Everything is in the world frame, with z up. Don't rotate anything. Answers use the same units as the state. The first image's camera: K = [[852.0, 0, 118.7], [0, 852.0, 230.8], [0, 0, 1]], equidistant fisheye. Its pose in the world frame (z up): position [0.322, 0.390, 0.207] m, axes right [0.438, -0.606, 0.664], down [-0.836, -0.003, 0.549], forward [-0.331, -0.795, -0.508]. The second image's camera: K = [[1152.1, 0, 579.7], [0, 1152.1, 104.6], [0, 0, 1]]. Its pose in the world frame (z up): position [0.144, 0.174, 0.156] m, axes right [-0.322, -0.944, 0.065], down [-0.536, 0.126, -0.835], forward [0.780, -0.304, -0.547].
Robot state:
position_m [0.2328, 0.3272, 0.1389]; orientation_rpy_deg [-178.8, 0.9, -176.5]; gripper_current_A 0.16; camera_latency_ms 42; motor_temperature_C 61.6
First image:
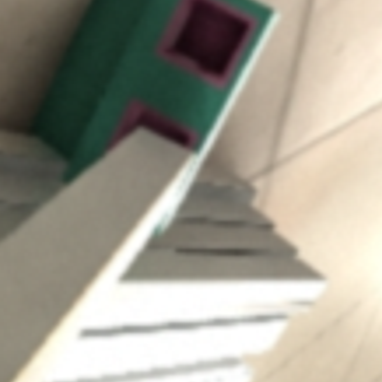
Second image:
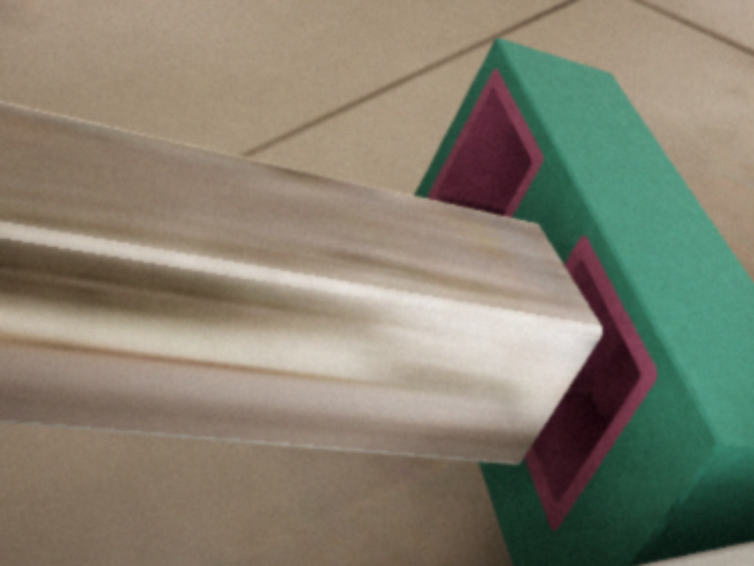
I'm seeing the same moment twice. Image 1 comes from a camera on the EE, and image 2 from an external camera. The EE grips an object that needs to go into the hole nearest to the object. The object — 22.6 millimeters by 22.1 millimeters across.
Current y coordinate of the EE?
0.3272 m
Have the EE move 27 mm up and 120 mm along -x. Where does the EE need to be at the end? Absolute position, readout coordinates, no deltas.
[0.1128, 0.3272, 0.1659]
